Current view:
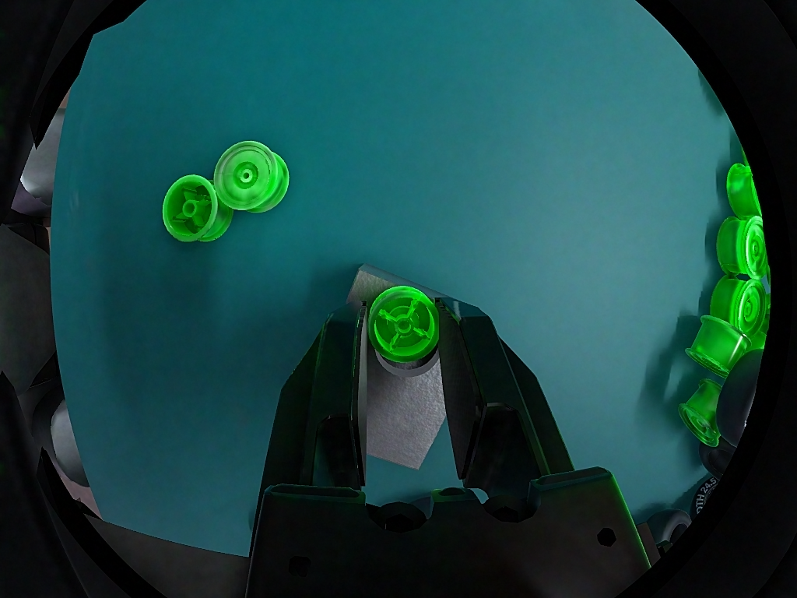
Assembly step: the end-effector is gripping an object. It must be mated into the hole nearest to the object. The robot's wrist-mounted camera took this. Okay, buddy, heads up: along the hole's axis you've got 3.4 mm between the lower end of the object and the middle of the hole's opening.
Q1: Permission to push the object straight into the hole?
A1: No. Move the object 2.1 mm to the right and 9.5 mm toward the bottom of the picture. Then push it straight in.
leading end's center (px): [402, 318]
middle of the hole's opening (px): [408, 345]
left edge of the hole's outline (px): [374, 345]
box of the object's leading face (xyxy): [369, 286, 435, 350]
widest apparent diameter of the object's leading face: 66 px
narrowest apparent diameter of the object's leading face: 64 px
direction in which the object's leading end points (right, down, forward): [-0.04, -0.14, 0.99]
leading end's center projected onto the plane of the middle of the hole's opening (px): [402, 316]
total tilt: 2°
